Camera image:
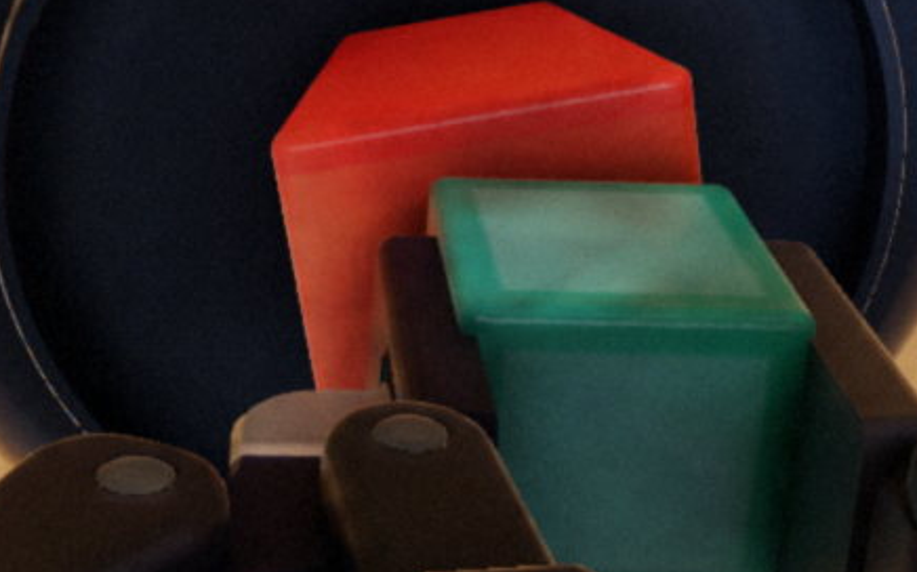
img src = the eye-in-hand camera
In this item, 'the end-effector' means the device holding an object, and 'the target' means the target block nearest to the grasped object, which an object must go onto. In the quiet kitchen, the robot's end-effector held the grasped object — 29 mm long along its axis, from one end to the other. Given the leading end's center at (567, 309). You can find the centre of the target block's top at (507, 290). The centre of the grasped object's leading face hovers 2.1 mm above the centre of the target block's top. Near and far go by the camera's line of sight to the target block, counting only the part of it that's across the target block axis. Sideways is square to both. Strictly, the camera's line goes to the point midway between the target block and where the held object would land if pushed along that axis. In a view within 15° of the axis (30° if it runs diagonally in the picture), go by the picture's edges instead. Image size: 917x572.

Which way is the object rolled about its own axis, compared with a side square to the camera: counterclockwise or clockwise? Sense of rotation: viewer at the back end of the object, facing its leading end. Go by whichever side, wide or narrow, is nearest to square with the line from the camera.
Clockwise

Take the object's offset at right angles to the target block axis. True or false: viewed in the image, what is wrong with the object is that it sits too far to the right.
True

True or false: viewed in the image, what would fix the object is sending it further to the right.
False

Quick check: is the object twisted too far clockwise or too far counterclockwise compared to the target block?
clockwise

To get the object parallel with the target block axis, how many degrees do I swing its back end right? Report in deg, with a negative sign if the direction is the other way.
+1

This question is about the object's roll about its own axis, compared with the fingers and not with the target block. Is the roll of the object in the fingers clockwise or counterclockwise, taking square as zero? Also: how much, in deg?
Counterclockwise, 1°

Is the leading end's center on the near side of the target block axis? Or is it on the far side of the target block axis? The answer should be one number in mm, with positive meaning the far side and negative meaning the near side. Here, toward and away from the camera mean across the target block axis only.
+3.1

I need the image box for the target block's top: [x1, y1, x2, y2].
[269, 69, 727, 494]

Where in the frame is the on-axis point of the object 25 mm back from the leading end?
(615, 439)

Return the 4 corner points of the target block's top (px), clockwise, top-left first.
(269, 142), (693, 69), (727, 427), (335, 494)

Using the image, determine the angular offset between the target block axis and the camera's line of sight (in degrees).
26°

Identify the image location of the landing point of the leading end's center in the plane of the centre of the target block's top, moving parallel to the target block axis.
(563, 300)
